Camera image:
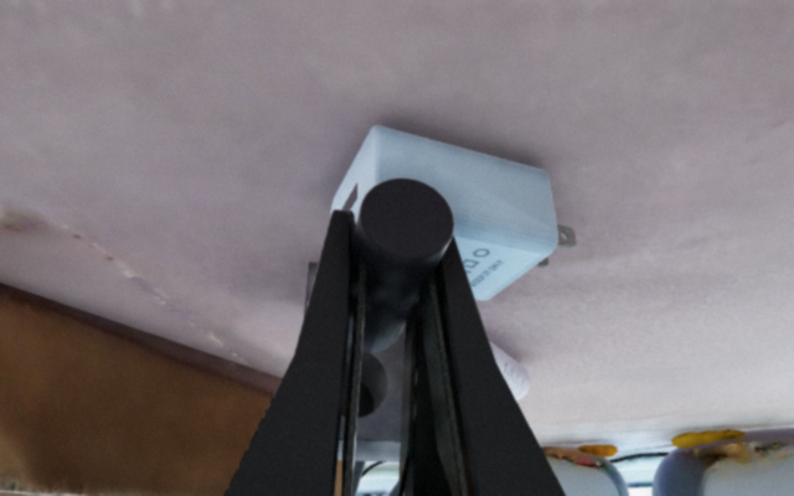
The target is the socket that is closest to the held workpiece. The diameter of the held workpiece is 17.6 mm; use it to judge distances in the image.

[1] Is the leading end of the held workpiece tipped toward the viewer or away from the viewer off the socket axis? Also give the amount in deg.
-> Toward, 1°
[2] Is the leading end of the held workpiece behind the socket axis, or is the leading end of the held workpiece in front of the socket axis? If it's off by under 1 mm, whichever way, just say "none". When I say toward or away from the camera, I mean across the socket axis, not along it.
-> Behind
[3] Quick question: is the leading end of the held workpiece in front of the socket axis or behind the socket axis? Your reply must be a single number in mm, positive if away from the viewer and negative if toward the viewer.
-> 6
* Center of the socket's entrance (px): (353, 382)
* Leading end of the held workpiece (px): (368, 320)
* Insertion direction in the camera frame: [-0.18, 0.48, 0.86]
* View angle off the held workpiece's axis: 23°
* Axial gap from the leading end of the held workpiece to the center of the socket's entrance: 35 mm
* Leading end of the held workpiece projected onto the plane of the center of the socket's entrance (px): (353, 361)
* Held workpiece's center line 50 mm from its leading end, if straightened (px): (404, 219)
